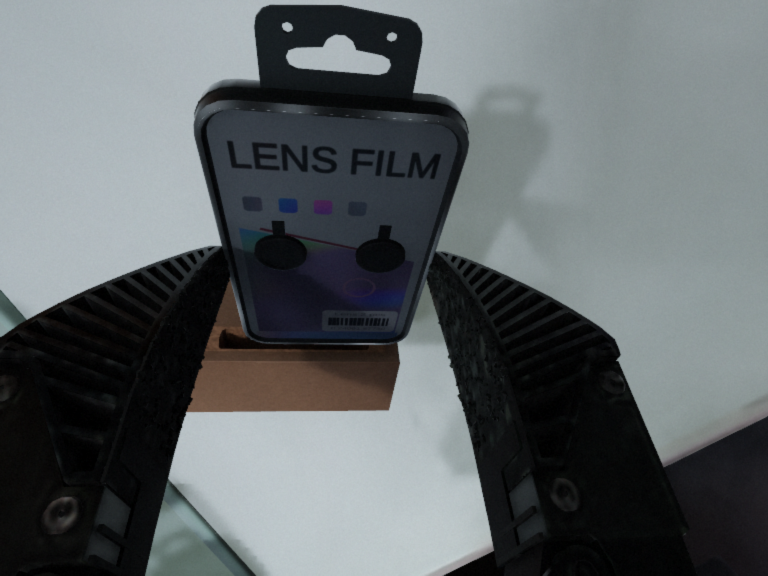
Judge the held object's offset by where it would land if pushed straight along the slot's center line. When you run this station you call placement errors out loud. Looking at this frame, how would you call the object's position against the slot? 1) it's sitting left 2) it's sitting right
2
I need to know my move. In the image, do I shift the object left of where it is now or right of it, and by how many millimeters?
Left of it, 11 mm
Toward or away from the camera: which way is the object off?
Toward the camera
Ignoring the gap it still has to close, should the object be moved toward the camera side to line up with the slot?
No
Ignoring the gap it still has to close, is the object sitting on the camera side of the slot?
Yes
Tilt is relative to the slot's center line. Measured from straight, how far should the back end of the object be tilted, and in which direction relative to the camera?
10°, away from the camera
